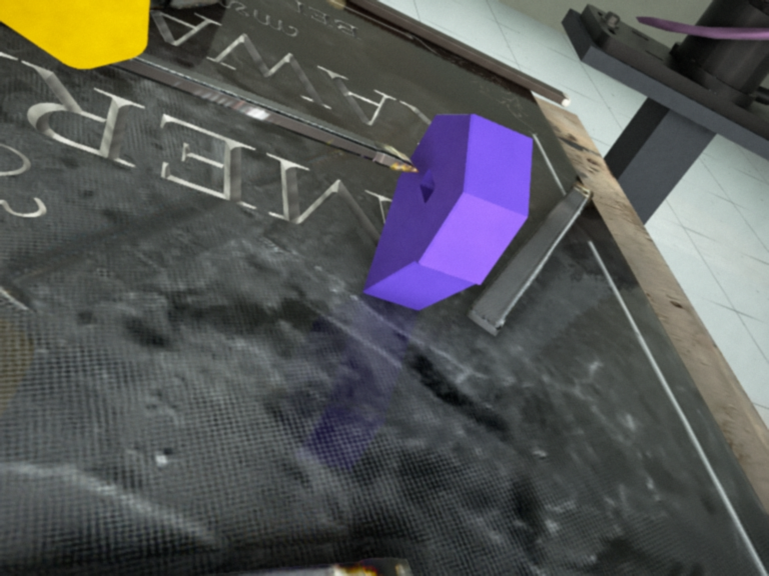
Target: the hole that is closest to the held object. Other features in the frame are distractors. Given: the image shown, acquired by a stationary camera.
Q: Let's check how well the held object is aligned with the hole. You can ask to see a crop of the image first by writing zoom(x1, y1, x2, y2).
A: zoom(280, 80, 460, 260)
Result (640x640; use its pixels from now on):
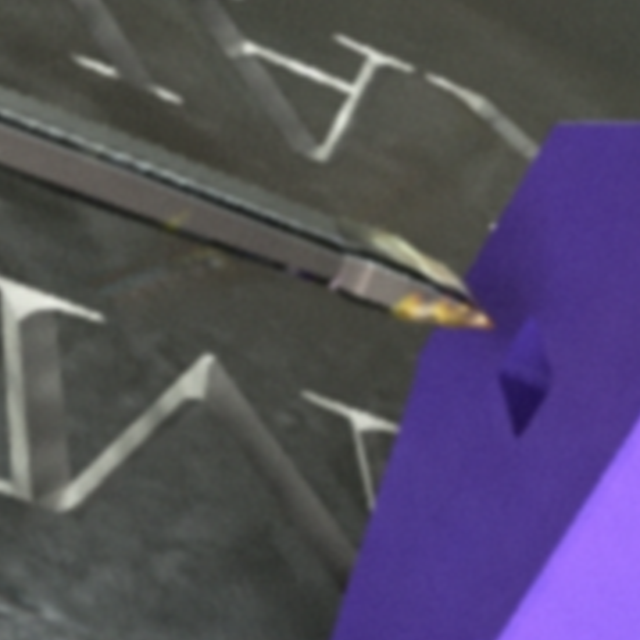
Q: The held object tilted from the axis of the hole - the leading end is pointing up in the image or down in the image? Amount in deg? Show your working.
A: Leading end at (481, 308)
20 mm back along its center line: (202, 204)
If it were straight, that would be at (202, 200)
The difference has a component of 3.6 px down in the image
At about 16.08 px/mm, that's 3.6 / 16.08 = 0.2 mm
Its back end leans asin(0.2 / 20) = 1° that way, so its leading end points up in the image
Answer: Up, 1°
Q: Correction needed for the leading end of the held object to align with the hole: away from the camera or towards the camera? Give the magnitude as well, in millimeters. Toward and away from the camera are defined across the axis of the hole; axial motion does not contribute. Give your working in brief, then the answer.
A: Leading end at (481, 308), hole at (525, 375)
Gap along the axis ≈ 4.6 mm
Pushed straight in, it lands at (542, 332)
Its miss has a component of 0.9 px towards the camera
Scale that way ≈ 5.78 px/mm
Offset = 0.9 / 5.78 = 0.2 mm
Answer: Away, 0.2 mm
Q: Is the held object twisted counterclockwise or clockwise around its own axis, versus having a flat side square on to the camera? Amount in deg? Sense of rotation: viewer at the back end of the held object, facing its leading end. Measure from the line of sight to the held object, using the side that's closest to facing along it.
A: Clockwise, 15°
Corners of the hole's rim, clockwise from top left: (532, 309), (555, 381), (517, 442), (496, 370)
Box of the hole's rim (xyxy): [496, 309, 555, 442]
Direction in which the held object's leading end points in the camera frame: [0.88, 0.27, 0.38]
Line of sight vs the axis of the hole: 68°
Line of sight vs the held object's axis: 68°
